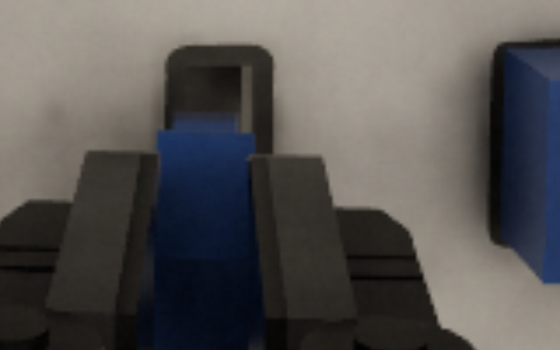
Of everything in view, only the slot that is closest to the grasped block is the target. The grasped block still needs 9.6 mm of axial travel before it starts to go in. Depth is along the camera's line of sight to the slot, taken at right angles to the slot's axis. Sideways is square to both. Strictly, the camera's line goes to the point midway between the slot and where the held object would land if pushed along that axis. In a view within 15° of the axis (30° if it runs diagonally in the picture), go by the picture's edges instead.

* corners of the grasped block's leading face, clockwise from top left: (173, 111), (236, 112), (233, 276), (171, 275)
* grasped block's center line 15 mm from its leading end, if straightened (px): (219, 239)
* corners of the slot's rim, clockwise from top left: (184, 65), (254, 64), (254, 238), (185, 240)
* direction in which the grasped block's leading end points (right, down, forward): [0.04, -0.25, 0.97]
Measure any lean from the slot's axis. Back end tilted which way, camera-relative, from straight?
Away from the camera.
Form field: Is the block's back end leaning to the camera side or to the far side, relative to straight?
The back end leans 3° to the far side.
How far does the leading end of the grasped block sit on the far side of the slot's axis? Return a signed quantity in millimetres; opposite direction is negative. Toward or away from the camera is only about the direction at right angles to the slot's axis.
0.8
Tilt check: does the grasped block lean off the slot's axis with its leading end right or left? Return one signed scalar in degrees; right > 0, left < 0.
8
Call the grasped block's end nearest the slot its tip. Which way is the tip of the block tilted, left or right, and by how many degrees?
Right, 8 degrees
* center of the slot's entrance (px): (219, 153)
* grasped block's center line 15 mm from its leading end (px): (202, 255)
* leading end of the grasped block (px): (203, 194)
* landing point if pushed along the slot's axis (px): (194, 170)
